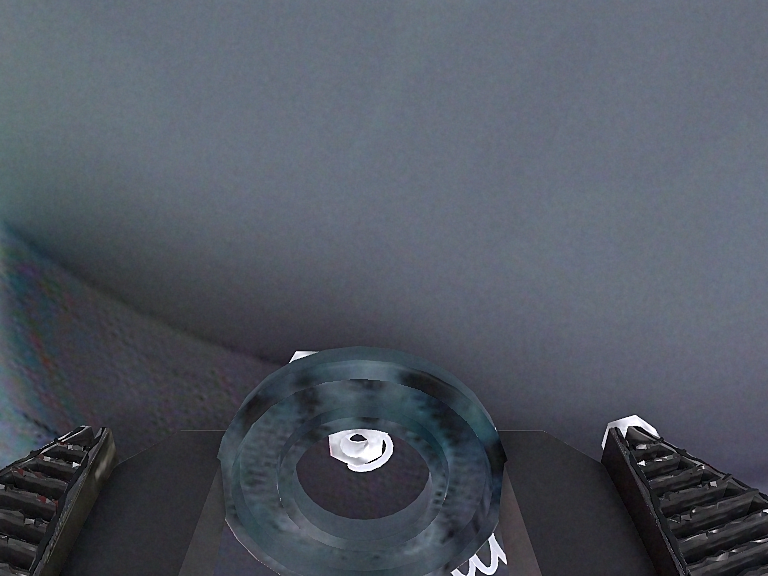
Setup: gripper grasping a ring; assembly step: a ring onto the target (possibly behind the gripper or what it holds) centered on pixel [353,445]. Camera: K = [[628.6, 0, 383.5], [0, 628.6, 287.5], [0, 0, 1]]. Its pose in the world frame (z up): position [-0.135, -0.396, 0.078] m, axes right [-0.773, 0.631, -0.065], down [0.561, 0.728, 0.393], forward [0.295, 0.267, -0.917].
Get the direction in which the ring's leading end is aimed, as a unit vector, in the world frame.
[0.05, -0.04, -1.00]
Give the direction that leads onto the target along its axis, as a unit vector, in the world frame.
[0.00, 0.00, -1.00]
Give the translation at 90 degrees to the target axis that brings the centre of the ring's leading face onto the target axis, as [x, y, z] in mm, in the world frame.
[0.3, -2.8, 0.0]
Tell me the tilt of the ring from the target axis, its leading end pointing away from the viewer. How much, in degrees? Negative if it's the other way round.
0.8
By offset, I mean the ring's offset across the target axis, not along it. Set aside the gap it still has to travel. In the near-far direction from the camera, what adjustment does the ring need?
Move it nearer the camera.
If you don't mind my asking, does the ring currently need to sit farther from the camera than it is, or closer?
closer
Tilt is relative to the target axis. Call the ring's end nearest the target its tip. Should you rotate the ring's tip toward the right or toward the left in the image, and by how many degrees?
Toward the right, 3.7°
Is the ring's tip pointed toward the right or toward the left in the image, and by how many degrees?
Toward the left, 3.7°
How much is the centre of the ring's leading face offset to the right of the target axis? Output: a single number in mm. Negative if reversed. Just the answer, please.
2.2
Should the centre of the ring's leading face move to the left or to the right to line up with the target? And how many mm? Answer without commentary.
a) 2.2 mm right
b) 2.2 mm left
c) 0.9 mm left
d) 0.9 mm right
b
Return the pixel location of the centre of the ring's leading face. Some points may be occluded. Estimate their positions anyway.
(363, 467)
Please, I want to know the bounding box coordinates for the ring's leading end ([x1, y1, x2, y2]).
[224, 346, 500, 569]
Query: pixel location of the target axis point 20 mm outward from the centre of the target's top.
(338, 531)
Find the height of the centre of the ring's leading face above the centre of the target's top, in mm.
3.2
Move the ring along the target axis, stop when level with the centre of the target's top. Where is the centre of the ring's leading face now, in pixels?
(364, 455)
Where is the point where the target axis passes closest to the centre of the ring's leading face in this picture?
(351, 457)
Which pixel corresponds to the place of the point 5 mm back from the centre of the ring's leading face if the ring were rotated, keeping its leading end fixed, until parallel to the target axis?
(360, 487)
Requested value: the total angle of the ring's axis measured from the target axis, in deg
3.8
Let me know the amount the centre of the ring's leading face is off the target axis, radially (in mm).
2.8
